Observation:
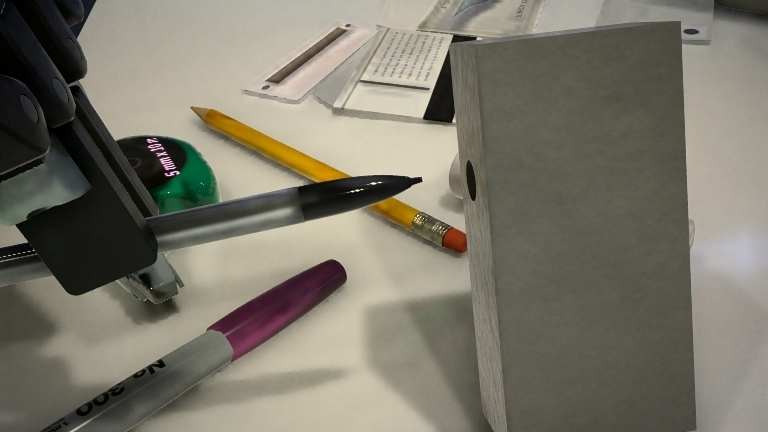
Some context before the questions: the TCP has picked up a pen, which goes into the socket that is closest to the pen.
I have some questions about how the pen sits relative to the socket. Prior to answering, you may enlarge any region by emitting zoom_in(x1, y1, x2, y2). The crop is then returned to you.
zoom_in(280, 80, 500, 300)
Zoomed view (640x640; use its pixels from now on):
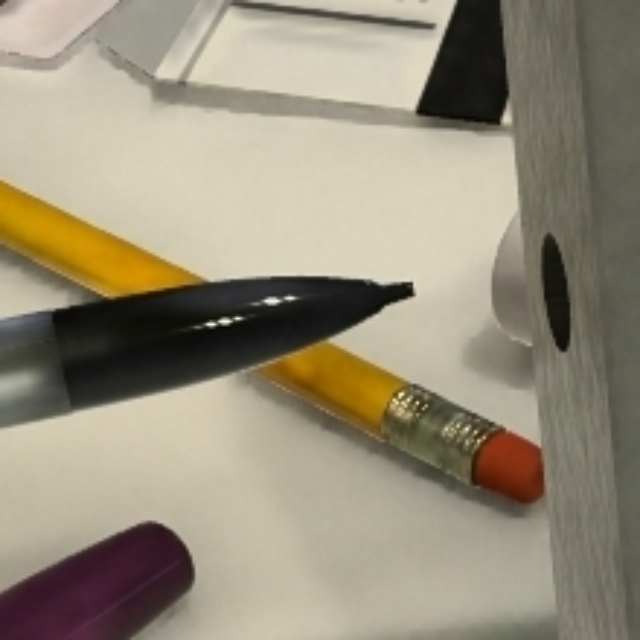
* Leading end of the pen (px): (413, 289)
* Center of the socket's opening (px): (555, 293)
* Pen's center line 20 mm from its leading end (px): (167, 339)
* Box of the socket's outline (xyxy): [541, 232, 570, 352]
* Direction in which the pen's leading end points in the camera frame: [0.98, -0.20, 0.08]
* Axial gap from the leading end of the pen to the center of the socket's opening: 1.16 cm
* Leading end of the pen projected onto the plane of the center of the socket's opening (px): (554, 270)
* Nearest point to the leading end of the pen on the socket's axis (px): (414, 311)

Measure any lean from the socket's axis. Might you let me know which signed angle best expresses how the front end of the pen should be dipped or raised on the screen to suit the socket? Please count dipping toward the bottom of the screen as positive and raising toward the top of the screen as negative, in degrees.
+4°

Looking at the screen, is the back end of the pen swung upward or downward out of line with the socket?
downward

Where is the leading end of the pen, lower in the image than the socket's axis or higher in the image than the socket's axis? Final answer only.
Higher

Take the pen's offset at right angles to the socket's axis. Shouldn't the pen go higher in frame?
No
